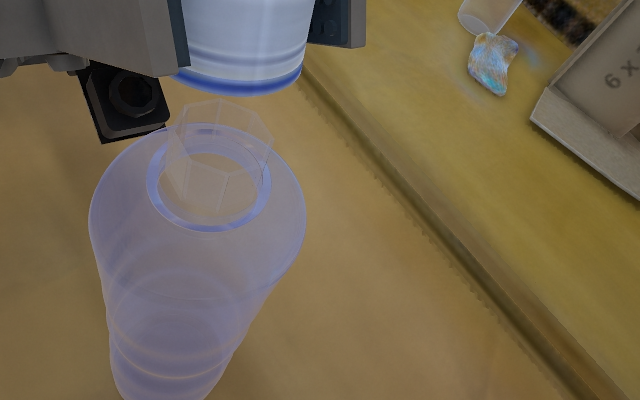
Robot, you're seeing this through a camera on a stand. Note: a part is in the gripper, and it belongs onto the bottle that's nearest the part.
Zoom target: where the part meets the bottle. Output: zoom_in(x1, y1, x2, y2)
zoom_in(120, 0, 390, 270)
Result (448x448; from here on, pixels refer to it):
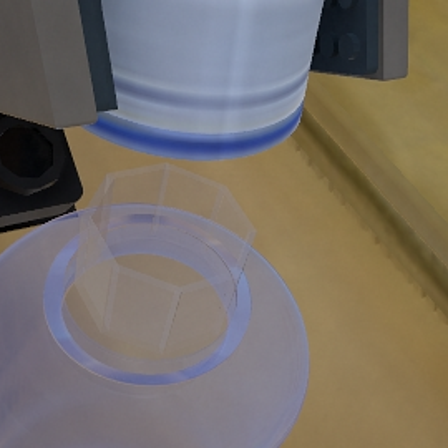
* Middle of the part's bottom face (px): [177, 89]
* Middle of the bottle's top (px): [173, 224]
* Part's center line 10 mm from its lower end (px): [183, 16]
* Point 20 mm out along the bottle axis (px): [196, 131]
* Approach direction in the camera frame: [-0.33, 0.55, 0.77]
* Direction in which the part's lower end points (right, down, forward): [-0.23, 0.68, 0.69]
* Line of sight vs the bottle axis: 43.0 degrees
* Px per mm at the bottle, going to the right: 6.3
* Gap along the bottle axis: 26.1 mm
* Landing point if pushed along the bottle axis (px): [150, 219]
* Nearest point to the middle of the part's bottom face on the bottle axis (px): [205, 96]
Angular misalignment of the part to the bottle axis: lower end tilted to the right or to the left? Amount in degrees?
6.3 degrees right
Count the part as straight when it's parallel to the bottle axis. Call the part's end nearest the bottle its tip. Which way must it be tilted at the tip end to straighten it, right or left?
left
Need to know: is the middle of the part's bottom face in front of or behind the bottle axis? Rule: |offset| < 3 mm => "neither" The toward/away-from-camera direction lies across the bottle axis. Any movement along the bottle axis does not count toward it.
neither
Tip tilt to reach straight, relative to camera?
8.5° away from the camera.
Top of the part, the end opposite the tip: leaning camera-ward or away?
Away
